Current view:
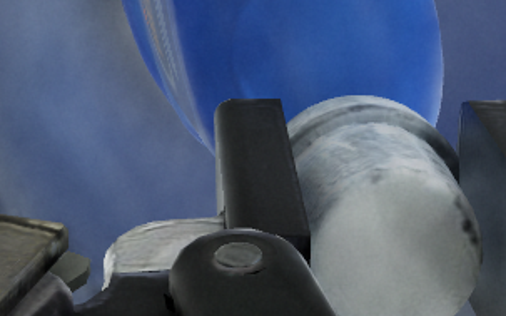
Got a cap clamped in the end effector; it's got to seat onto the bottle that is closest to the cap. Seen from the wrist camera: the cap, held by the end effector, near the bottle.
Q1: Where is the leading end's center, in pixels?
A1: [355, 195]
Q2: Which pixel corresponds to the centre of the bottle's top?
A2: [336, 89]
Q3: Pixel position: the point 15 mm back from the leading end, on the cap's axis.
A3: [379, 231]
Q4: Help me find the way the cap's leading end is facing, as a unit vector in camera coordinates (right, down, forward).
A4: [-0.05, -0.13, 0.99]
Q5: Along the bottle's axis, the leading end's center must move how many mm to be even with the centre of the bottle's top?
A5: 28 mm
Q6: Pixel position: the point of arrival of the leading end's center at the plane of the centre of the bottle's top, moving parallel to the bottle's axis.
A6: [313, 134]
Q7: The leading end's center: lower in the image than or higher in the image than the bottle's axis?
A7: lower
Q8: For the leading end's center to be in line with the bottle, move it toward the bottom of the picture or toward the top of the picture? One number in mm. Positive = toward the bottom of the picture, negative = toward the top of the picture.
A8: -6
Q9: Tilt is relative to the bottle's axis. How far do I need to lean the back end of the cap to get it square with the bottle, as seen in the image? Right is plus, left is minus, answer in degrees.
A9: 2°
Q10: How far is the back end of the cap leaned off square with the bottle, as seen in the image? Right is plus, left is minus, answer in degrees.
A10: -2°
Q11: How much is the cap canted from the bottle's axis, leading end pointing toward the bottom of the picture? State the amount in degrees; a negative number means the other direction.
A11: 3
